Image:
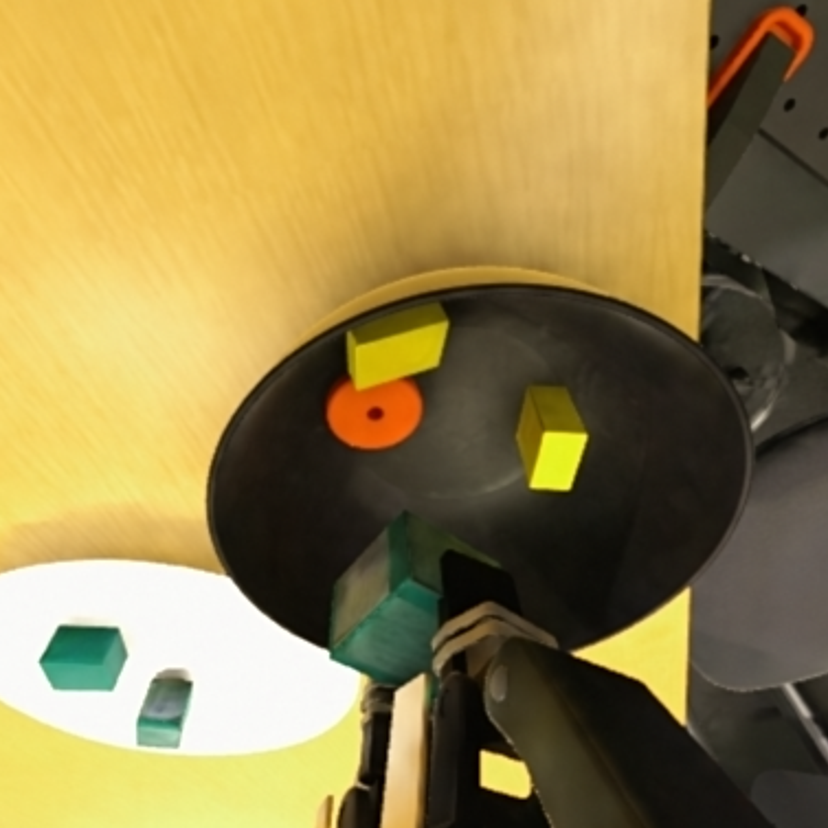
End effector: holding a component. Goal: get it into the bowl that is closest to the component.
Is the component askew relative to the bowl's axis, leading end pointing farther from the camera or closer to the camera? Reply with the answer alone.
farther

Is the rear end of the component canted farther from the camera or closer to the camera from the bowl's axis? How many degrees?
7 deg closer

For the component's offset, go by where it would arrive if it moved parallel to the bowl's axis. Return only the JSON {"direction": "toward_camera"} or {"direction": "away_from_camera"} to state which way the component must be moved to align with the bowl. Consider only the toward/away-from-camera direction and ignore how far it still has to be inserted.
{"direction": "toward_camera"}

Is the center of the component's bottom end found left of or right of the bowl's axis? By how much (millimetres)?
21.2 mm left

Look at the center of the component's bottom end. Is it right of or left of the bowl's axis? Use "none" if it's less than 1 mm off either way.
left
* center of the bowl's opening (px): (478, 535)
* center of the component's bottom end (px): (416, 573)
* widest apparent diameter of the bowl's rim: 530 px
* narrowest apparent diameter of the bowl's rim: 366 px
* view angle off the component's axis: 46 deg
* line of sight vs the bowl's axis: 50 deg
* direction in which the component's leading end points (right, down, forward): [-0.06, -0.47, 0.88]
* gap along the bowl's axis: 9.2 mm
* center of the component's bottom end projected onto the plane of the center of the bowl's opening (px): (415, 549)
